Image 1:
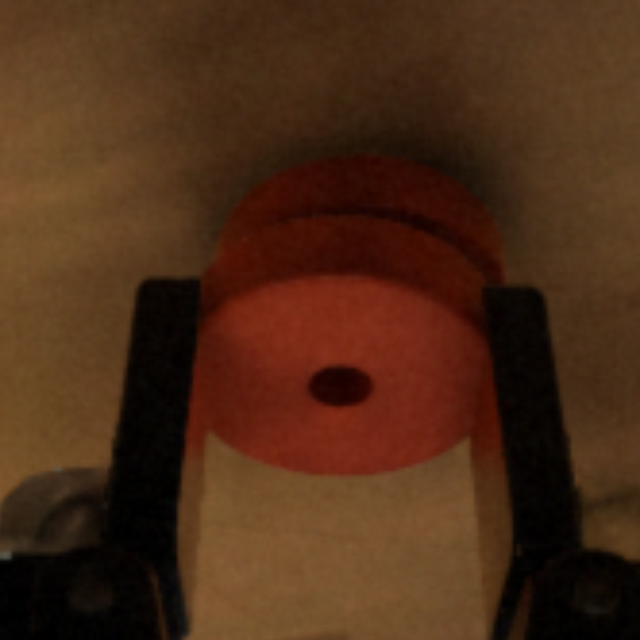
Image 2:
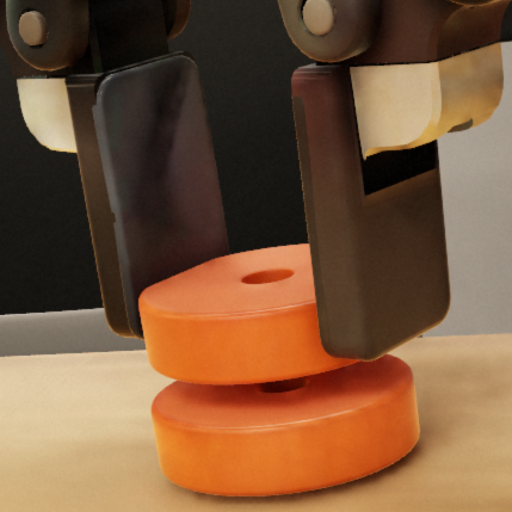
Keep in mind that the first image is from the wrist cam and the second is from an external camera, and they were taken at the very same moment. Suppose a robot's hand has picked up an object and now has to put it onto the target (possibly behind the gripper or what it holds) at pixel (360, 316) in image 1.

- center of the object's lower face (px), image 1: (341, 321)
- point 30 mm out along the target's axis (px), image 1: (360, 513)
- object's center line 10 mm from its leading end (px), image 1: (341, 385)
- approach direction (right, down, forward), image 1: [0.03, -0.77, 0.64]
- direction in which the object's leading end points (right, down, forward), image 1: [0.03, -0.78, 0.62]
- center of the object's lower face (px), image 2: (279, 345)
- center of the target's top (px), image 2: (281, 384)
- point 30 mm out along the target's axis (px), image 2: (251, 169)
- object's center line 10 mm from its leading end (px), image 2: (268, 276)
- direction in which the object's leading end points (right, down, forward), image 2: [0.14, 0.93, 0.35]
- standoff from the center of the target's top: 4 mm
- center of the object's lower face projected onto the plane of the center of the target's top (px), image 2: (283, 375)
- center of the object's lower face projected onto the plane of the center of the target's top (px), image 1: (342, 295)
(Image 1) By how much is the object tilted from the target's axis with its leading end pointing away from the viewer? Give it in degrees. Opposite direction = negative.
-1
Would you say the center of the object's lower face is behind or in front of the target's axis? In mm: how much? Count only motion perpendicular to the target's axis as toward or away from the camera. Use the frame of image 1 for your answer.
4 mm in front
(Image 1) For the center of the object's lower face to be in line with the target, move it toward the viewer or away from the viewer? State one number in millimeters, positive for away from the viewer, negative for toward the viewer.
+4
